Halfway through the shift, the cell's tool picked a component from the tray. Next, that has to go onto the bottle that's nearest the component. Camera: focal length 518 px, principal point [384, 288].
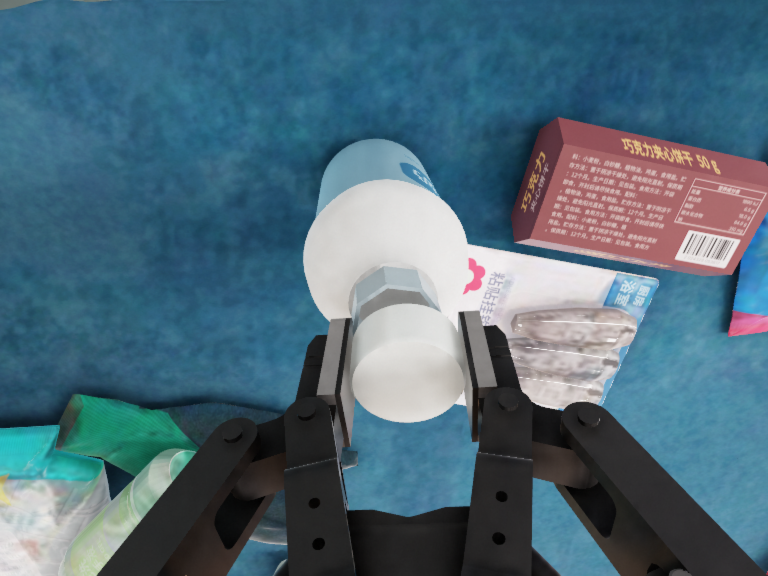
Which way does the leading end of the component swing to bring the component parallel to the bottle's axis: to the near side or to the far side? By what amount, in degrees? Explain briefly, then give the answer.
Leading end at [406, 347]
10 mm back along its center line: [407, 368]
If it were straight, that would be at [409, 365]
The difference has a component of 2.7 px to the far side
At about 2.57 px/mm, that's 2.7 / 2.57 = 1.1 mm
Its rear end leans asin(1.1 / 10) = 6° that way, so its leading end points to the near side
Final answer: 6 degrees to the far side

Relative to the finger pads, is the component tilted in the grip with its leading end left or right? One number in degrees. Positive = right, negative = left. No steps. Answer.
-1

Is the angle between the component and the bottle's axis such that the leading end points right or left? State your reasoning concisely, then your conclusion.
Leading end at [406, 347]
10 mm back along its center line: [407, 368]
If it were straight, that would be at [409, 365]
The difference has a component of 2.7 px left
At about 3.16 px/mm, that's 2.7 / 3.16 = 0.9 mm
Its rear end leans asin(0.9 / 10) = 5° that way, so its leading end points right
Final answer: right

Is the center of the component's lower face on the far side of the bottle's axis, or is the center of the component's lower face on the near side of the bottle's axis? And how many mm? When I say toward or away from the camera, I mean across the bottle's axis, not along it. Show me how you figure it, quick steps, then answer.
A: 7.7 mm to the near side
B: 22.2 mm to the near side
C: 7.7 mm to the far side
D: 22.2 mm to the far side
Leading end at [406, 347], bottle at [396, 324]
Gap along the axis ≈ 2.9 mm
Pushed straight on, it lands at [405, 342]
Its miss has a component of 19.5 px to the far side
Scale that way ≈ 2.52 px/mm
Offset = 19.5 / 2.52 = 7.7 mm
Final answer: C
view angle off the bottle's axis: 32 degrees
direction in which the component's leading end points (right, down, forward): [0.00, -0.56, 0.83]
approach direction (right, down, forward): [-0.06, -0.46, 0.89]
